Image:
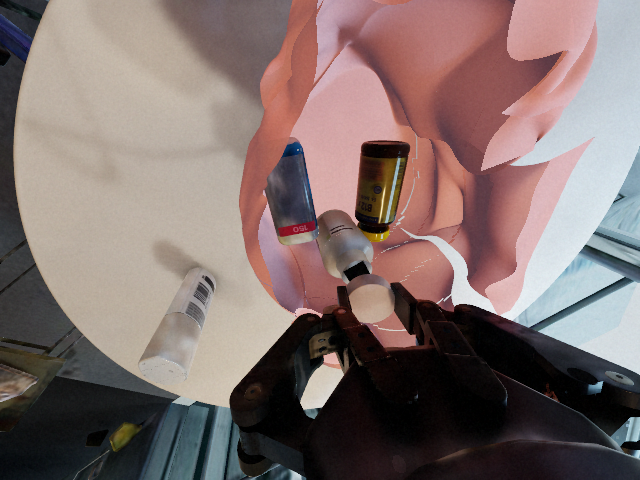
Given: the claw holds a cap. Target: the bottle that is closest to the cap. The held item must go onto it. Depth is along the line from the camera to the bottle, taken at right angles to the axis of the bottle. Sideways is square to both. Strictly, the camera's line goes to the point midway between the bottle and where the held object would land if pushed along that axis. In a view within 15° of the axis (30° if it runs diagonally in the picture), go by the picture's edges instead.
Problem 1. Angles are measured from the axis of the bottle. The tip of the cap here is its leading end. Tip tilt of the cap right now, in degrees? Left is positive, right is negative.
-8°
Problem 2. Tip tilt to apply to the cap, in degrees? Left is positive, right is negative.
+8°
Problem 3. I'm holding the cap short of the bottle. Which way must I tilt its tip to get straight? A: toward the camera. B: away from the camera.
A
